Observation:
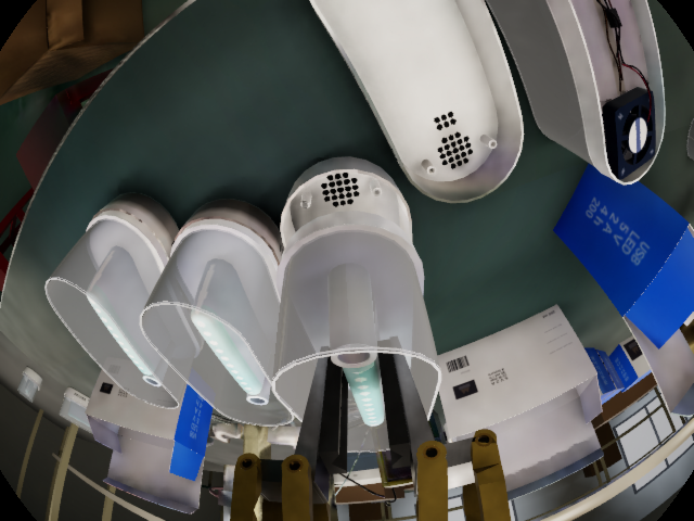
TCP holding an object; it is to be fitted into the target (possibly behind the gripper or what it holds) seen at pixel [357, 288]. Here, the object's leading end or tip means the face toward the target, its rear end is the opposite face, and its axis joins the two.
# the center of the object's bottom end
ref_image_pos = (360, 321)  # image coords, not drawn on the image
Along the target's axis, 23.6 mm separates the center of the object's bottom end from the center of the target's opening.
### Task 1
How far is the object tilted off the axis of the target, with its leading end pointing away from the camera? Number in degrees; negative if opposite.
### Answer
-1
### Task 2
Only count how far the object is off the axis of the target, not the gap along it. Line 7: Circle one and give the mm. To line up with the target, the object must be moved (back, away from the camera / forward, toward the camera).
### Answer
Forward, toward the camera, 9.2 mm
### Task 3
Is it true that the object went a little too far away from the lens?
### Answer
Yes
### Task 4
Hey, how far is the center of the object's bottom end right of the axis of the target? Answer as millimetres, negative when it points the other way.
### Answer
-0.8
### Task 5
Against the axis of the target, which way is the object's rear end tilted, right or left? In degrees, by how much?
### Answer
Left, 1°
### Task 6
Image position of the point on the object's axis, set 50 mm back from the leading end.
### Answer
(366, 387)
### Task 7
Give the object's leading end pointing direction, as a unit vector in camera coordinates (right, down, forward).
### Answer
[-0.04, -0.65, 0.76]
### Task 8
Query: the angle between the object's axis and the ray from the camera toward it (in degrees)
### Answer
53°
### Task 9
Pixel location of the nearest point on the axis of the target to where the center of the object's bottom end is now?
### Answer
(360, 312)
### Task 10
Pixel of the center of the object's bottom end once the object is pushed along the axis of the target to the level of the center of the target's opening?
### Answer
(357, 296)
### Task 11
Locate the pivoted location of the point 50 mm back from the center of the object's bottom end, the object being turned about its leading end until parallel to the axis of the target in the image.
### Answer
(367, 386)
